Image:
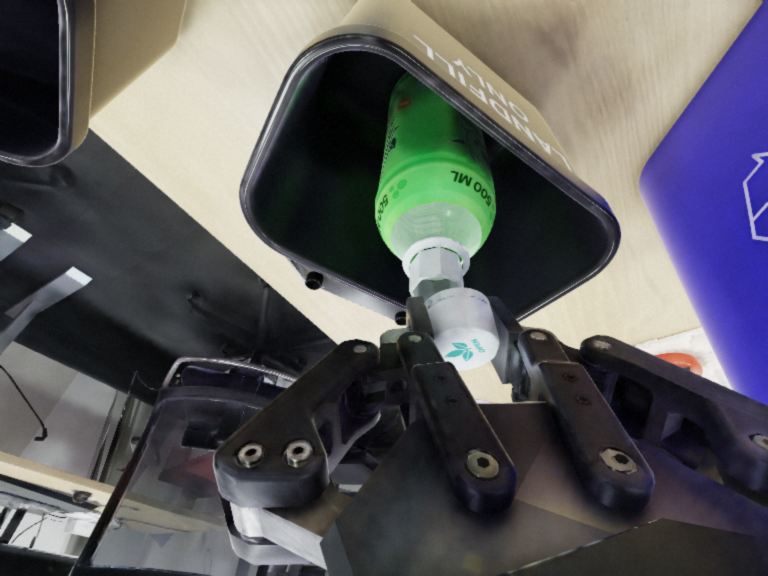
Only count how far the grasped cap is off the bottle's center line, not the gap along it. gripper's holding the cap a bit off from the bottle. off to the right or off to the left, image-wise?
to the right

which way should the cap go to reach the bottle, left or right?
left

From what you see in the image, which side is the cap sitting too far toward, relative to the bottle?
The right

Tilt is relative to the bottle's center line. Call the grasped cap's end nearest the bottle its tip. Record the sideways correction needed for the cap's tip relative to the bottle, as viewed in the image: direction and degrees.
Right, 5°

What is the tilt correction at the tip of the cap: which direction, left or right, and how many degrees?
Right, 5°

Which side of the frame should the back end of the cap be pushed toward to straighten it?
Left

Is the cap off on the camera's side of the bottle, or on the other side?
the other side
